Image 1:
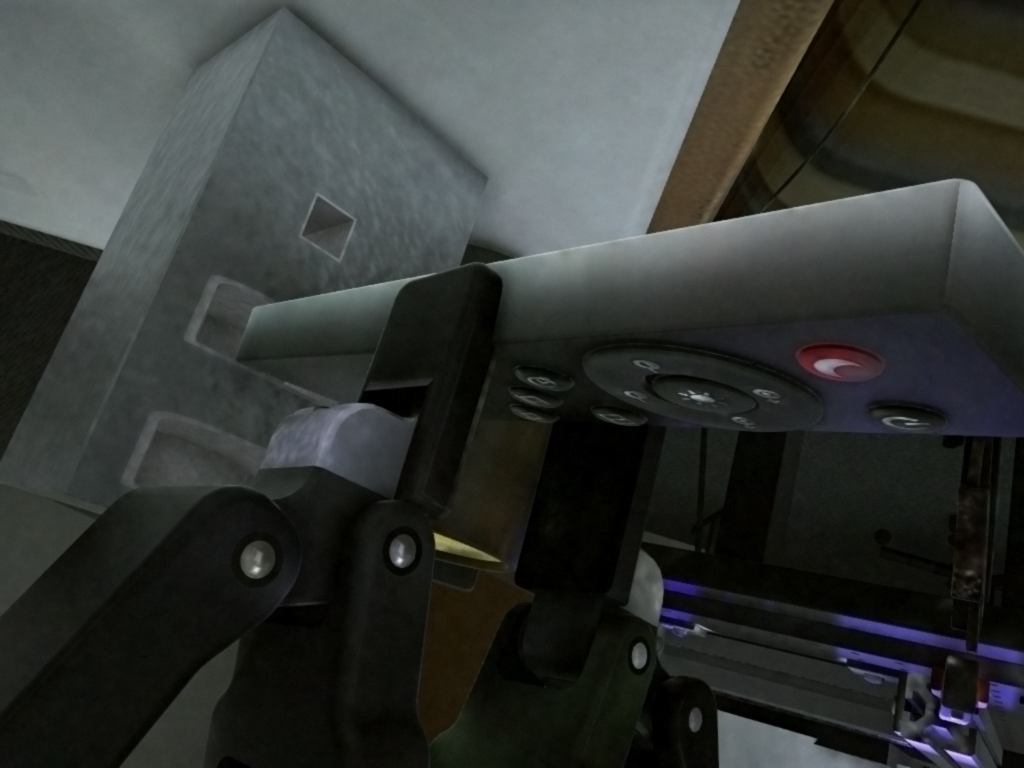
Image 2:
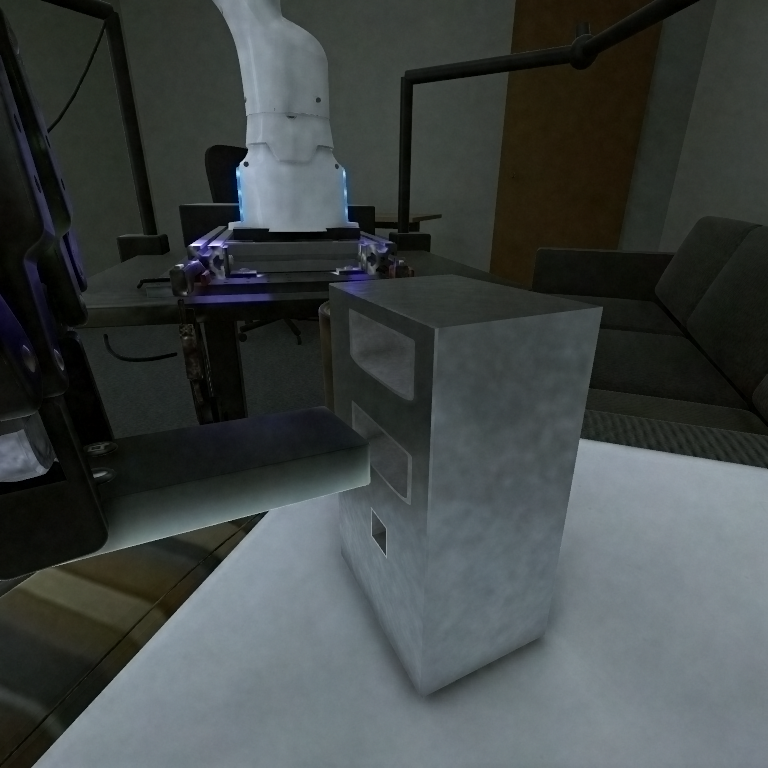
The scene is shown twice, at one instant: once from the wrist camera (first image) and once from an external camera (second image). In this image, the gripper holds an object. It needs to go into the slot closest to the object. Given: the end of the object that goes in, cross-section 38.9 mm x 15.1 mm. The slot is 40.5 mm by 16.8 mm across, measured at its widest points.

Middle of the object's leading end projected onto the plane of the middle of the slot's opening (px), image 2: (371, 437)
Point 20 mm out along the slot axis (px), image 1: (326, 340)
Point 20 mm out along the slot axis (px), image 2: (320, 463)
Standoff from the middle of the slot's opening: 9.2 mm
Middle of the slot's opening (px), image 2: (378, 449)
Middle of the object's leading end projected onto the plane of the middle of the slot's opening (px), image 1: (295, 363)
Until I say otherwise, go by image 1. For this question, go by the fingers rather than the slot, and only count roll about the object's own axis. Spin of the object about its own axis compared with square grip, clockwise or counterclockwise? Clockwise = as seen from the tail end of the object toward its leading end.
Counterclockwise
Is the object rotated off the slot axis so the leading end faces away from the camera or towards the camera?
Away
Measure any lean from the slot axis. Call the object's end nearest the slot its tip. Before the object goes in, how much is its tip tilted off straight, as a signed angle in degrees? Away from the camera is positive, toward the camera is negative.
+3°
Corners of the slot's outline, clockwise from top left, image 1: (221, 275), (357, 351), (336, 409), (193, 340)
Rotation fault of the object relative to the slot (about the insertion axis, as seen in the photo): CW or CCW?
CCW
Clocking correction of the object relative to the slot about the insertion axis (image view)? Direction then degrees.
CW 4 deg
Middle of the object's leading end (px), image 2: (346, 442)
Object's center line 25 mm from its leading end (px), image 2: (271, 458)
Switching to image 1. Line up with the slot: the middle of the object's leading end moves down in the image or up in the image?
Up
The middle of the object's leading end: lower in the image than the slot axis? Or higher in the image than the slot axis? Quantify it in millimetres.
4.6 mm lower
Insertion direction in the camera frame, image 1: [-0.70, 0.04, 0.71]
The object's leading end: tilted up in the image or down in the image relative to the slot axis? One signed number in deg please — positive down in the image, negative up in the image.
-1
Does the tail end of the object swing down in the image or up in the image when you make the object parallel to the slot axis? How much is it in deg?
1° up
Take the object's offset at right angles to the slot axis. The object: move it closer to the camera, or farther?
Closer
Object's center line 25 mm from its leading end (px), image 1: (372, 357)
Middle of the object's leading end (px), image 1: (315, 361)
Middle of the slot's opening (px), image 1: (281, 346)
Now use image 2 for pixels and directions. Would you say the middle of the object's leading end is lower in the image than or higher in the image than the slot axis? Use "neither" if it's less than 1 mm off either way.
Higher
